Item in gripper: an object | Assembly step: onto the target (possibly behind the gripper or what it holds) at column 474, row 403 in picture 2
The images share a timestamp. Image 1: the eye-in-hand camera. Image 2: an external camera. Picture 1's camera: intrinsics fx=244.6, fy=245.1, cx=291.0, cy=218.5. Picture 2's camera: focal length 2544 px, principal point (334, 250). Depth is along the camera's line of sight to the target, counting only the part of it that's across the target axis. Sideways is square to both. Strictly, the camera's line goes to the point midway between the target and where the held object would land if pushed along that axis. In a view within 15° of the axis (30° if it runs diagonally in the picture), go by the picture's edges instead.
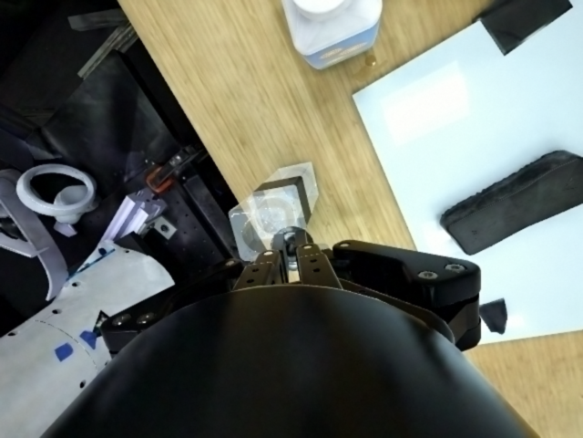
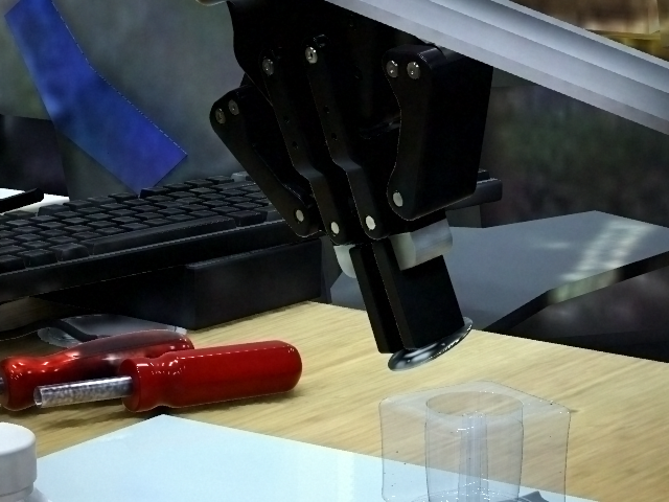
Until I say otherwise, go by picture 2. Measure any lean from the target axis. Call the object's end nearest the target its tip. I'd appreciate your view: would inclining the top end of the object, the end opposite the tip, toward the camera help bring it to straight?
No

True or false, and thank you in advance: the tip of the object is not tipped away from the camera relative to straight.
False

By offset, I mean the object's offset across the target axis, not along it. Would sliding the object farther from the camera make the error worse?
Yes

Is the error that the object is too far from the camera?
Yes

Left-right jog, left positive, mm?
-14.4 mm

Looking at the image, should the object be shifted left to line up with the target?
No

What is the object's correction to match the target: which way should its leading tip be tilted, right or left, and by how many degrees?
Left, 28 degrees

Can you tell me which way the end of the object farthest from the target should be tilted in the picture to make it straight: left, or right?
Right

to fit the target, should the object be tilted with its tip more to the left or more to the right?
left
